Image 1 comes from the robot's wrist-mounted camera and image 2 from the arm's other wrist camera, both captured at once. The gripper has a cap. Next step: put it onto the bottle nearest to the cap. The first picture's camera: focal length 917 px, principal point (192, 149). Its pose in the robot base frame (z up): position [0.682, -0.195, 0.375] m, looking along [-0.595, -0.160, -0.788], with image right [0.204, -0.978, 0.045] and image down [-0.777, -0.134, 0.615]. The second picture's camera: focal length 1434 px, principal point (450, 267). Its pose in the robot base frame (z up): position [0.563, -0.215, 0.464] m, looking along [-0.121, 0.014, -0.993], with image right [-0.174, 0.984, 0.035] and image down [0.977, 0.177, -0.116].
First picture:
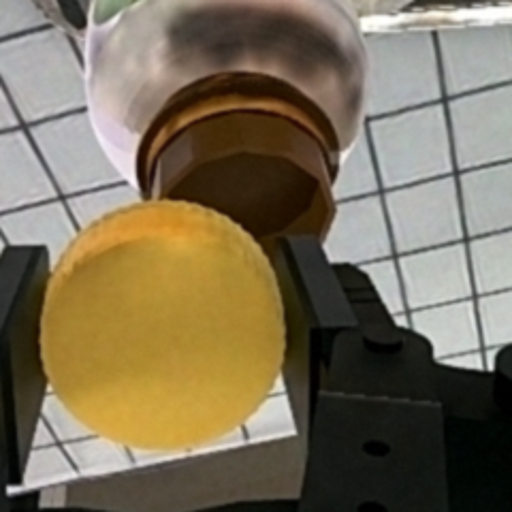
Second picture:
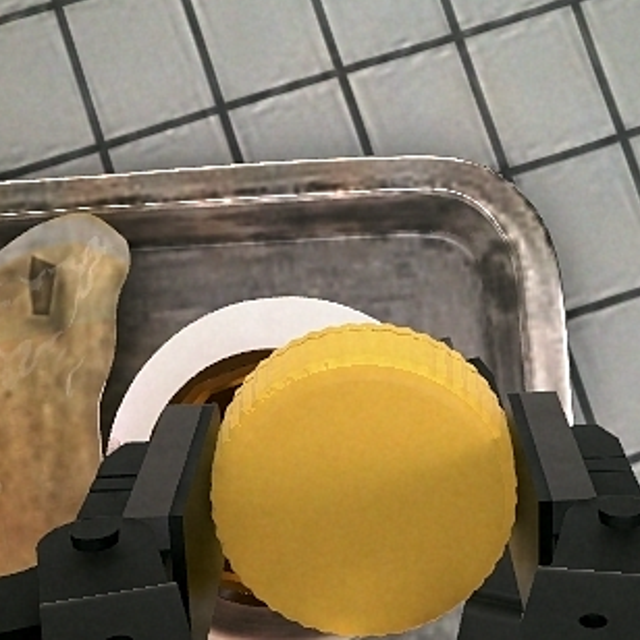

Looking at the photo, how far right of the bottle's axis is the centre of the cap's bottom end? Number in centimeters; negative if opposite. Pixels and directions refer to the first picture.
-1.6

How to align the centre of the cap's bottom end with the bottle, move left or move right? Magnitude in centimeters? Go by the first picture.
1.6 cm right

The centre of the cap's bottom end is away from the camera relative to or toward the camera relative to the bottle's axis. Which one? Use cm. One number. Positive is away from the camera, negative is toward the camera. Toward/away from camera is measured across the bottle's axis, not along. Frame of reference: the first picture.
+0.1

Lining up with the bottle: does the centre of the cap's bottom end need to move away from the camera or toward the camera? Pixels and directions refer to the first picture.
Toward

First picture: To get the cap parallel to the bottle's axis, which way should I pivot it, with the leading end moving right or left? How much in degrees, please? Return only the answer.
1.0 degrees right

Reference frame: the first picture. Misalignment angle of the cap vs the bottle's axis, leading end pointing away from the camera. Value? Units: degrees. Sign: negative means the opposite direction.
+22.1
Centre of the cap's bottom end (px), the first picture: (163, 309)
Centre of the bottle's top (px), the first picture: (244, 218)
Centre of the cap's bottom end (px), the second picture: (365, 461)
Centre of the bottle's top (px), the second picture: (262, 479)
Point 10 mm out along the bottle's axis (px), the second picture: (256, 481)
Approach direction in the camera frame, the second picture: [-0.03, 0.12, 0.99]
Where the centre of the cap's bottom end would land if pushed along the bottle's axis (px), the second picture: (368, 459)
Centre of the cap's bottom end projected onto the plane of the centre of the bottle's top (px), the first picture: (160, 230)

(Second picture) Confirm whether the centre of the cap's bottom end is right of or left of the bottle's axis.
Right

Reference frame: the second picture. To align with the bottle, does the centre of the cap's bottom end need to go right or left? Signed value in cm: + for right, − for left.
-1.5
